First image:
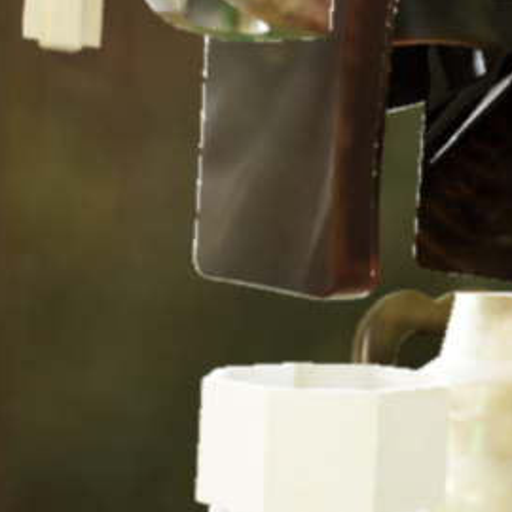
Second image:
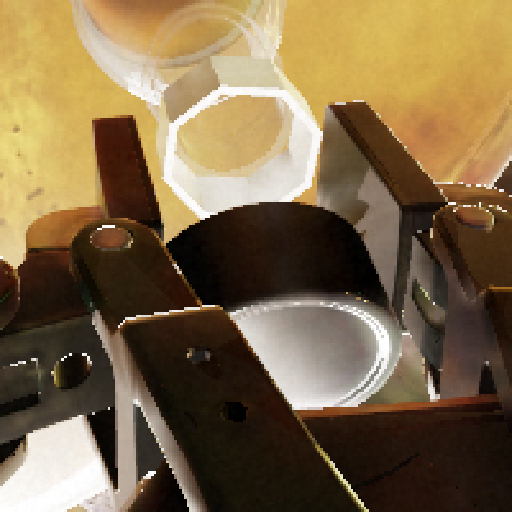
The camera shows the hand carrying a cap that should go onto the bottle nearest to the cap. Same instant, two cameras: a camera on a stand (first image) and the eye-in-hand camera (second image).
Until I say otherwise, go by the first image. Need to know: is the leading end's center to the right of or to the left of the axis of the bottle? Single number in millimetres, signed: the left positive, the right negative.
-2.4
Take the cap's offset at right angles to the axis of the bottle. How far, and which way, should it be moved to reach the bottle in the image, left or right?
2.4 mm left
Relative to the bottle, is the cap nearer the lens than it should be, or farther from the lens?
Farther
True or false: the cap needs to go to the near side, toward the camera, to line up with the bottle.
True
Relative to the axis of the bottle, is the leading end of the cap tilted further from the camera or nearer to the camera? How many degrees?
Nearer, 7°
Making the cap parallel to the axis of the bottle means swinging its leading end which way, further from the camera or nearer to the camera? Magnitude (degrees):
Further, 7°
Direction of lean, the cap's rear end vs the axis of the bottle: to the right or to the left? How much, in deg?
Left, 13°
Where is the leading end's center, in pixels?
(365, 86)
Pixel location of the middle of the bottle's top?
(331, 376)
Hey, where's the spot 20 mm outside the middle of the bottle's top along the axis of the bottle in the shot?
(339, 210)
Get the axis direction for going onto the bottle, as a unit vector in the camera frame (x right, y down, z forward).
[-0.04, 1.00, -0.05]
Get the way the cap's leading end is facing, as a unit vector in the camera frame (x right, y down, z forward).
[0.20, 0.97, -0.13]
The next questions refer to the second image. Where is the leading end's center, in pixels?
(252, 277)
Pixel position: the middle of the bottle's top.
(242, 155)
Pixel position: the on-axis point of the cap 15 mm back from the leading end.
(276, 359)
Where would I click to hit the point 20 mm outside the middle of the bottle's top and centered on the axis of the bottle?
(262, 214)
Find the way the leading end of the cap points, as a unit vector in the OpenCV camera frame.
[-0.08, -0.66, 0.74]
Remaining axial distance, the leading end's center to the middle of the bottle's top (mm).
35.9 mm
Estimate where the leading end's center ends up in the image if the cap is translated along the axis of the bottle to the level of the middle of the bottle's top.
(217, 160)
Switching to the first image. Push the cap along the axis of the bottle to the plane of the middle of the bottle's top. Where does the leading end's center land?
(351, 373)
